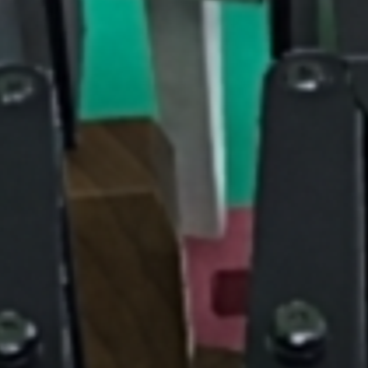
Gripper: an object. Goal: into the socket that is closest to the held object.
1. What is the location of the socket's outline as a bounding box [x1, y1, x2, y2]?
[208, 265, 286, 318]
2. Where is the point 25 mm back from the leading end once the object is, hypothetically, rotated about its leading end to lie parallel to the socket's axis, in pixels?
(189, 108)
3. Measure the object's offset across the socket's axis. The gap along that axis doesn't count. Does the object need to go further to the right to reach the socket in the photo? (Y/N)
Y
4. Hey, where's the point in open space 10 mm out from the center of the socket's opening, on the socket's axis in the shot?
(244, 247)
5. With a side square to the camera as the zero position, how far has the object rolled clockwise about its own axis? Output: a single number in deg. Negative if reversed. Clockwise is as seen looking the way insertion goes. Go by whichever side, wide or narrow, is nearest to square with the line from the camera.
13
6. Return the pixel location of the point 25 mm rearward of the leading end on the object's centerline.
(191, 135)
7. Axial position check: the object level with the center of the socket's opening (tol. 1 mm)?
no
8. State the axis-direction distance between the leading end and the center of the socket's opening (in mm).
7.9
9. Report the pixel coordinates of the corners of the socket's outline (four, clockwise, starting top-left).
(208, 270), (281, 265), (286, 313), (211, 318)
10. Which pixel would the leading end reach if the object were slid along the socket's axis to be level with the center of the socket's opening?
(201, 263)
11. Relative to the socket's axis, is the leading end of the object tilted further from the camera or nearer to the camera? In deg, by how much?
10° further
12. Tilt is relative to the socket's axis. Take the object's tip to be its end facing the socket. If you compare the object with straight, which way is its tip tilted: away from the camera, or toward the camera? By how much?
Away from the camera, 10 degrees
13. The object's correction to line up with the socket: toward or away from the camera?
Toward
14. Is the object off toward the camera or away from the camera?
away from the camera
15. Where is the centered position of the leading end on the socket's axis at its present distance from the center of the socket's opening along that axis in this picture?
(245, 257)
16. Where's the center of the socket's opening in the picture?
(247, 291)
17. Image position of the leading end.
(198, 228)
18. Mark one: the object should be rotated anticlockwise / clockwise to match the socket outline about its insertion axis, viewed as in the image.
anticlockwise
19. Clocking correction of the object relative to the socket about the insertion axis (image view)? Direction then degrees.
CCW 12 deg
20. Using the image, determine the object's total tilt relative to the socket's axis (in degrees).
10
